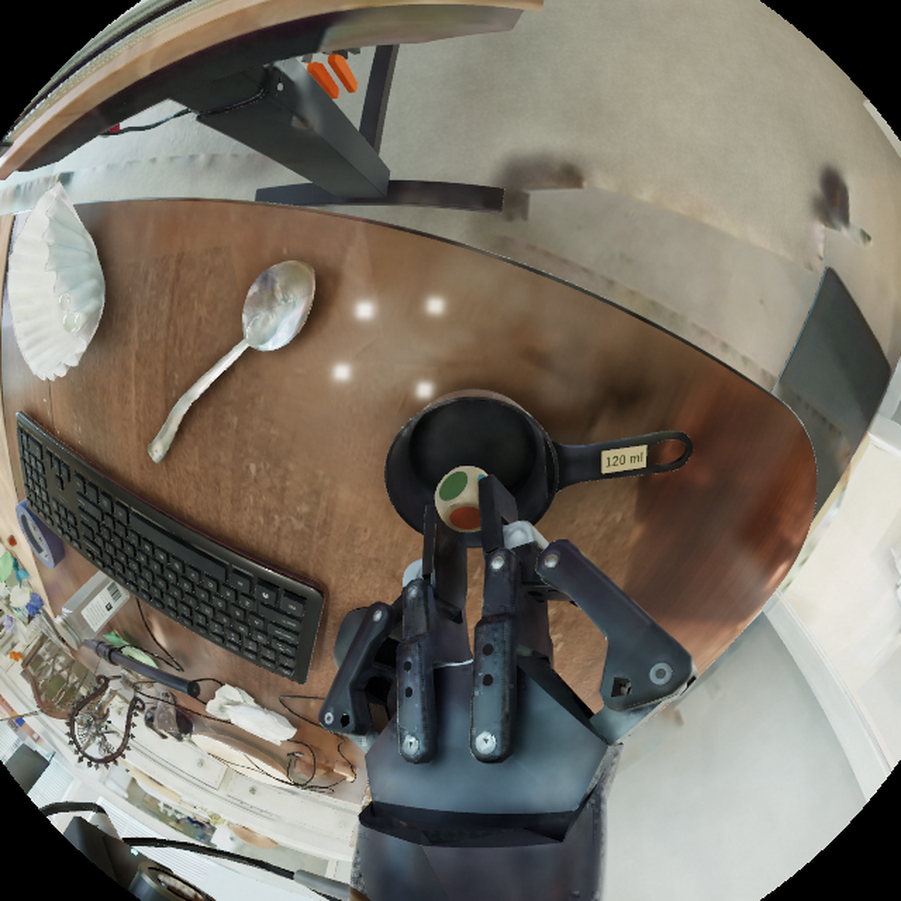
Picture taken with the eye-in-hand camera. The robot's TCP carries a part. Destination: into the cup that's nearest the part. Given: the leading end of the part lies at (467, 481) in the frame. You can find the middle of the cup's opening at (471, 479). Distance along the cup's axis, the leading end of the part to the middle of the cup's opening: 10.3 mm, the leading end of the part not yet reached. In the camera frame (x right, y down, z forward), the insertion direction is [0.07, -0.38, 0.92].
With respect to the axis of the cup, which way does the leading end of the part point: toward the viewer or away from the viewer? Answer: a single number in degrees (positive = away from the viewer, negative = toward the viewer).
-18

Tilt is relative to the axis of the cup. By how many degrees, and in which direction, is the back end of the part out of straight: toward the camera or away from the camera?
18°, away from the camera

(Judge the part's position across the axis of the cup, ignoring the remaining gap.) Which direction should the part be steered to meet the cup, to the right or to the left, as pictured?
It should be steered to the right.

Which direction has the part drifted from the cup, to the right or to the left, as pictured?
It has drifted to the left.

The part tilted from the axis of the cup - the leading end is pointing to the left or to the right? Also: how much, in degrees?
2° left

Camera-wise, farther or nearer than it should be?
Nearer

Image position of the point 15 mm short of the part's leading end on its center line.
(467, 507)

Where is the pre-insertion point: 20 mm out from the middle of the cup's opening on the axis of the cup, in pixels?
(469, 500)

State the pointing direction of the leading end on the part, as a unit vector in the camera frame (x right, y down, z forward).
[0.04, -0.65, 0.75]

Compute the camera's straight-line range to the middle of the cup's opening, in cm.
18.2 cm

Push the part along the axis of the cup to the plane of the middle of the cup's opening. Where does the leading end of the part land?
(468, 472)

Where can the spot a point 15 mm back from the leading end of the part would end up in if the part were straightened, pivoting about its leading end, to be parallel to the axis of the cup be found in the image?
(466, 498)

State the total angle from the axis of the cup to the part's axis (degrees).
19
